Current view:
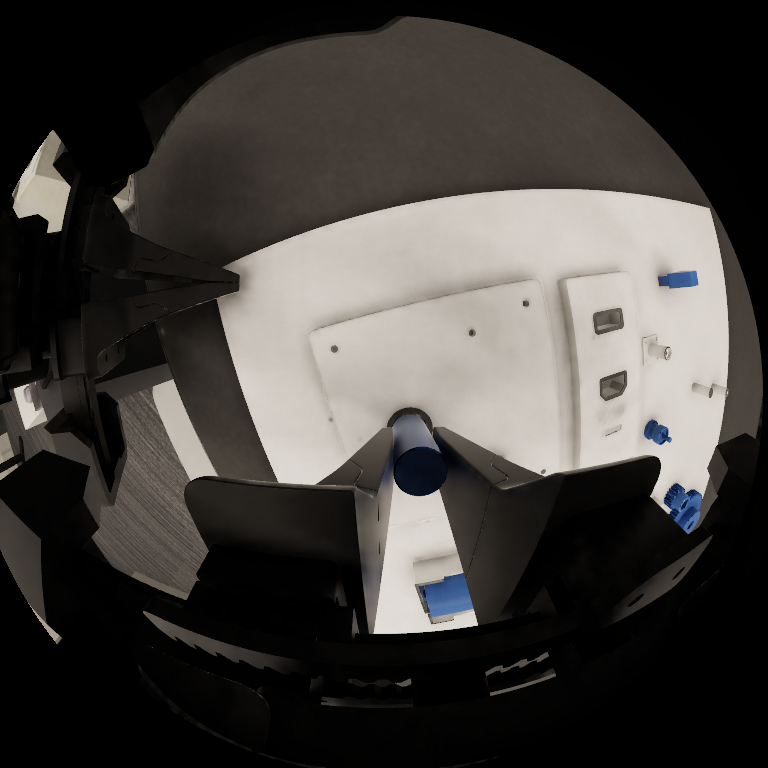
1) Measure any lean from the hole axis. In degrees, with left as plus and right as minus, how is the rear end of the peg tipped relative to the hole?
-2°
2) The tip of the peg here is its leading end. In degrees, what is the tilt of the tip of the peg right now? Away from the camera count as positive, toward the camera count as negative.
+8°
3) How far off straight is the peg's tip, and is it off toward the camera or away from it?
8°, away from the camera
